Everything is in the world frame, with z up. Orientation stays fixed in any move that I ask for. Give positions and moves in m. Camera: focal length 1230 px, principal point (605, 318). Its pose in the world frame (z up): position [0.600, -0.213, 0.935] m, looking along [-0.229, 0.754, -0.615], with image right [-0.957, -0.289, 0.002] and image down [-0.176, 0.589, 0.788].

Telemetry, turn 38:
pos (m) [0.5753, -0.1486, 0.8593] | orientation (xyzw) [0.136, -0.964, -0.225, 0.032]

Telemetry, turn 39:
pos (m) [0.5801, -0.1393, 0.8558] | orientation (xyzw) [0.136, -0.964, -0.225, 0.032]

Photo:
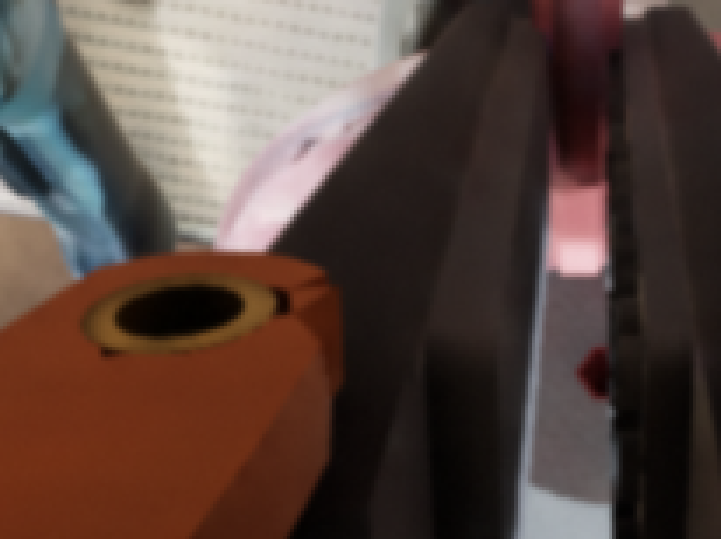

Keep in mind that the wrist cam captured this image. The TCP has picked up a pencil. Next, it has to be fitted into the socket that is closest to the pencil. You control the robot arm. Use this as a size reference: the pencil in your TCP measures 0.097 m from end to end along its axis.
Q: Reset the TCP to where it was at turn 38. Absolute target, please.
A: [0.5753, -0.1486, 0.8593]

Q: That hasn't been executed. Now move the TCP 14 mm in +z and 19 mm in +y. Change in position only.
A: [0.0000, 0.0190, 0.0140]

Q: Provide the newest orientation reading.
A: [0.136, -0.964, -0.225, 0.032]
